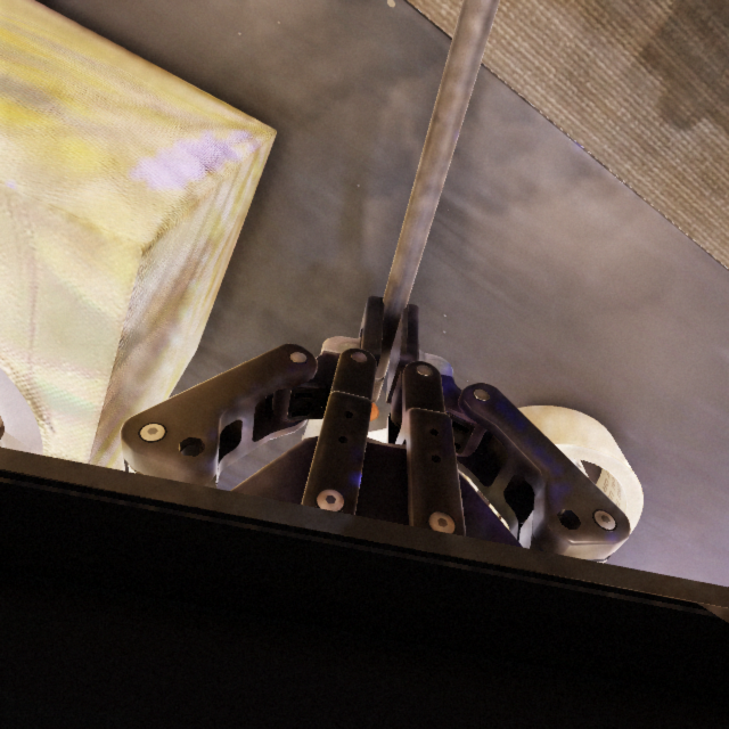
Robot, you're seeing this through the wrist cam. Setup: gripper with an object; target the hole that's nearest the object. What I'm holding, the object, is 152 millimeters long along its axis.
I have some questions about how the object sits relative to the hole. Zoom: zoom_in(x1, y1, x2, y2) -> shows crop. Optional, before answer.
zoom_in(280, 330, 400, 450)
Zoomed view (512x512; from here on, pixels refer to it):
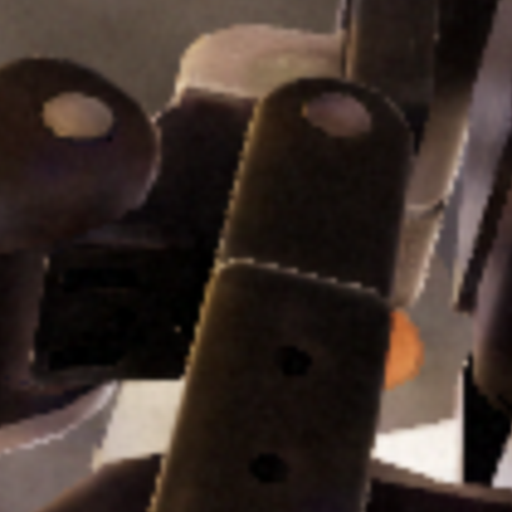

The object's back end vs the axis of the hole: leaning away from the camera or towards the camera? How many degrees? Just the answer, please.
away, 2.8°

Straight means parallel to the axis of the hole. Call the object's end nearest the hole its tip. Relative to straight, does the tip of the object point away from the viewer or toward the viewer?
toward

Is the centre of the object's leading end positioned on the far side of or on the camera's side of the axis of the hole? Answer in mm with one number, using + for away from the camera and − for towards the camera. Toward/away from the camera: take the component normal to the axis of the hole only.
5

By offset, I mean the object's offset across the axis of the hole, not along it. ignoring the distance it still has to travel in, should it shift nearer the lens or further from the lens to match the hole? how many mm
nearer the lens, 5 mm

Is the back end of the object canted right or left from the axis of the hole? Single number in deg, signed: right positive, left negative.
-6.1
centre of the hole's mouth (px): [355, 335]
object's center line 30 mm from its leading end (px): [439, 60]
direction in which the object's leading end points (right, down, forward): [-0.20, 0.74, 0.64]
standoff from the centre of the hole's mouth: 3 mm
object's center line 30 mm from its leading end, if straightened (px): [466, 82]
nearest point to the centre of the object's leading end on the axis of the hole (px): [363, 319]
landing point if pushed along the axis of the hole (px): [367, 302]
